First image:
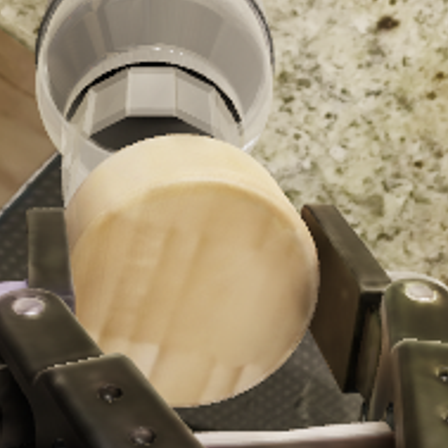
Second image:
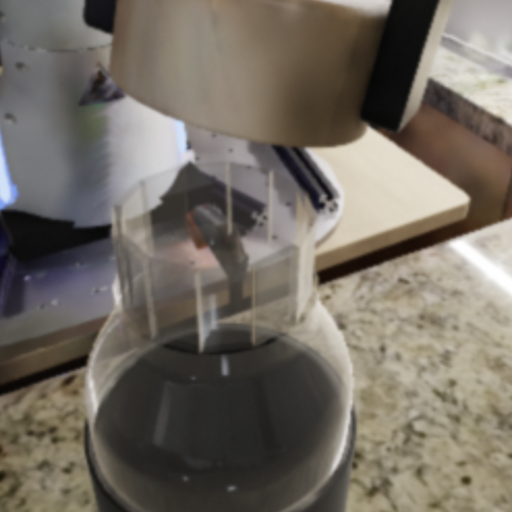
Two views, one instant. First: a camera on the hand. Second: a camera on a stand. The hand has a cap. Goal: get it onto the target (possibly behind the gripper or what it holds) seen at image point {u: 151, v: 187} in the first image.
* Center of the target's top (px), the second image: [214, 210]
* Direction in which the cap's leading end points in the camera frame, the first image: [0.02, -0.41, 0.91]

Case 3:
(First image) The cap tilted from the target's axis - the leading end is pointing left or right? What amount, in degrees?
8.9° left
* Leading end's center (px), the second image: [240, 97]
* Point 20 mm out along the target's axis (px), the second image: [211, 124]

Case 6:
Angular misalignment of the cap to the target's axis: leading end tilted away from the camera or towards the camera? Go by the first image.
Away
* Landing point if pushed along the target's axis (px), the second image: [242, 210]
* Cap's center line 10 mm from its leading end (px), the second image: [252, 45]
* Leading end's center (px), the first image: [175, 247]
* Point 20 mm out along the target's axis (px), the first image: [150, 239]

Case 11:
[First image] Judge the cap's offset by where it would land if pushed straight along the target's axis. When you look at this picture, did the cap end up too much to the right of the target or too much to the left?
right
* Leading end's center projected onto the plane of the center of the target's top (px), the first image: [174, 179]
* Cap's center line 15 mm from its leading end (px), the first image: [187, 281]
